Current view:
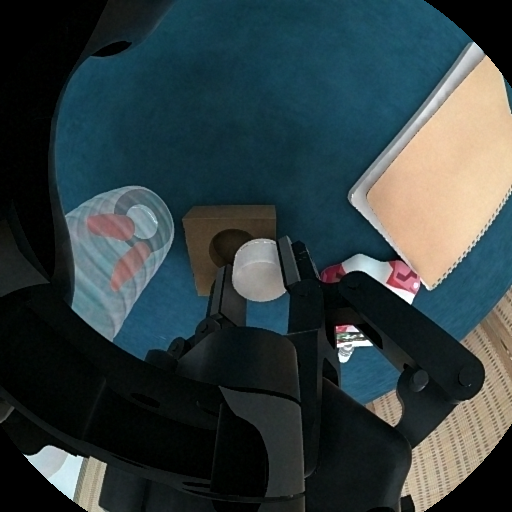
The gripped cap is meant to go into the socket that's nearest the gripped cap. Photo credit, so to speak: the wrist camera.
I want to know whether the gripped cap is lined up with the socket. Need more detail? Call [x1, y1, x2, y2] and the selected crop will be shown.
[210, 190, 370, 350]
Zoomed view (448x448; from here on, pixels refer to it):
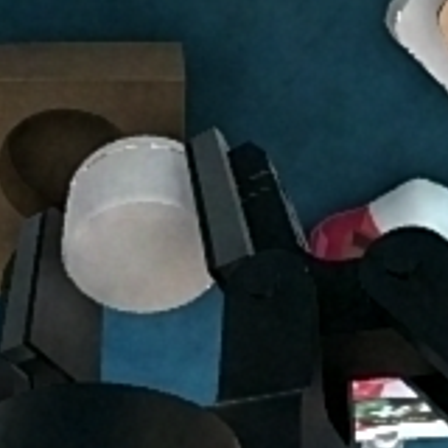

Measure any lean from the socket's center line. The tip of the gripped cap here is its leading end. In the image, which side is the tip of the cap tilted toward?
Left

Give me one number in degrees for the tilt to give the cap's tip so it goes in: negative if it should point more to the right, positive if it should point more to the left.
-3.7°

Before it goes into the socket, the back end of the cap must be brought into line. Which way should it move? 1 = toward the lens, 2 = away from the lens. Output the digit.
1

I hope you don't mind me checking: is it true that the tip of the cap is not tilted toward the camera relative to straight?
No

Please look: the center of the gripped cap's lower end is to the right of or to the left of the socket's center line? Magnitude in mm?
right, 17.2 mm

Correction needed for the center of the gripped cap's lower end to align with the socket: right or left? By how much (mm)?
left, 17.2 mm

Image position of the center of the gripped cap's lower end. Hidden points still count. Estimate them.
(143, 197)

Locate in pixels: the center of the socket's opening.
(68, 175)

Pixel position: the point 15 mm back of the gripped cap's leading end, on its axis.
(145, 244)

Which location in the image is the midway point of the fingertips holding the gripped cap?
(140, 224)

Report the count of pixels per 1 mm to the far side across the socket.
3.7

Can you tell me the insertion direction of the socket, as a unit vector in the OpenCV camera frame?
[0.04, -0.53, 0.85]

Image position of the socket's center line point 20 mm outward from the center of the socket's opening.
(55, 227)

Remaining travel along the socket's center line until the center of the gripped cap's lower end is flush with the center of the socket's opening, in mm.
5.7 mm

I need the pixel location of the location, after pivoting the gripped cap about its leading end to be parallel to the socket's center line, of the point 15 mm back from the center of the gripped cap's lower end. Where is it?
(141, 239)

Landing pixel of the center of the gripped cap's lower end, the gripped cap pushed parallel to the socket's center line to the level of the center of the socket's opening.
(143, 183)

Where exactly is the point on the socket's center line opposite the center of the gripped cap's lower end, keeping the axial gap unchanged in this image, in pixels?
(64, 188)
